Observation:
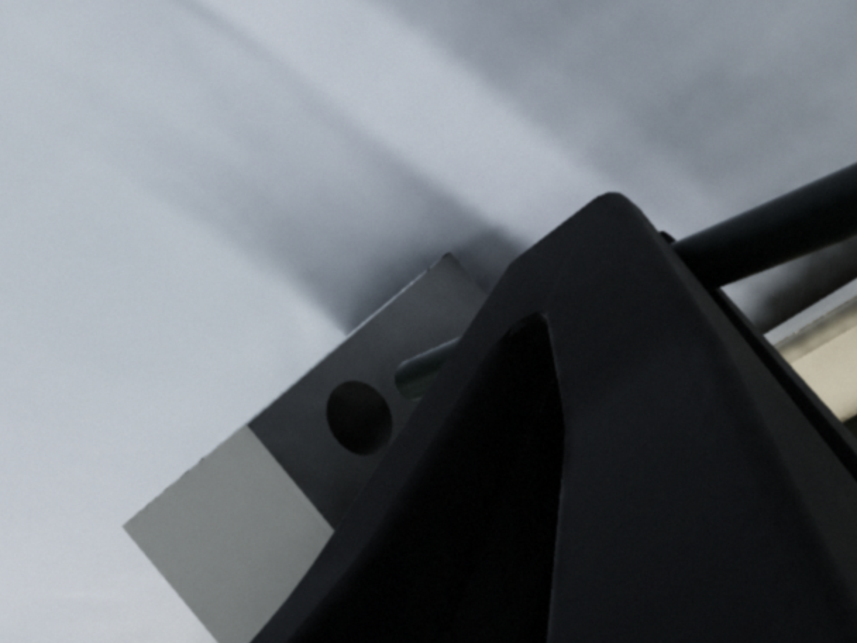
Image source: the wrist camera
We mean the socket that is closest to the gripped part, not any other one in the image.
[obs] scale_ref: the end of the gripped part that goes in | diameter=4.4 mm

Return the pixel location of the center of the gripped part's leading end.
(407,381)

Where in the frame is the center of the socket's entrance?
(360,417)

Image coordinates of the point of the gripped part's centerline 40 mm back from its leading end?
(676,272)

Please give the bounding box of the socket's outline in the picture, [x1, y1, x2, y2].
[326, 380, 392, 455]

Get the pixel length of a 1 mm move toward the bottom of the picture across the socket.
9.2

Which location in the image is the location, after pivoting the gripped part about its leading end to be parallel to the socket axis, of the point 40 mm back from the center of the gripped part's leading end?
(674,182)

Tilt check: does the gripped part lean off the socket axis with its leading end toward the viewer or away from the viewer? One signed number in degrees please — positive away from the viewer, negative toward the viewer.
11.8

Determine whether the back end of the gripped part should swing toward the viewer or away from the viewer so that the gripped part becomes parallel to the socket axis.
away

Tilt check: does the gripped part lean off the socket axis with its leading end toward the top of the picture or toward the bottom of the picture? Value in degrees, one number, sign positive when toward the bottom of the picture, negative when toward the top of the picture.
-8.6

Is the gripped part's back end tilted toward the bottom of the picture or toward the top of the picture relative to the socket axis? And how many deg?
down, 8.6°

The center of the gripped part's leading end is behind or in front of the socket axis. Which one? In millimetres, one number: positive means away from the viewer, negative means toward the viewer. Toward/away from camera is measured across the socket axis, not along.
3.6

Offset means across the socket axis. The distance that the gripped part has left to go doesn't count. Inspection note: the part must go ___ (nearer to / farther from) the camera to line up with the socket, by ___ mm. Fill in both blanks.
Nearer to, 3.6 mm

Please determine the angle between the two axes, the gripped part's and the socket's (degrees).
14.6°
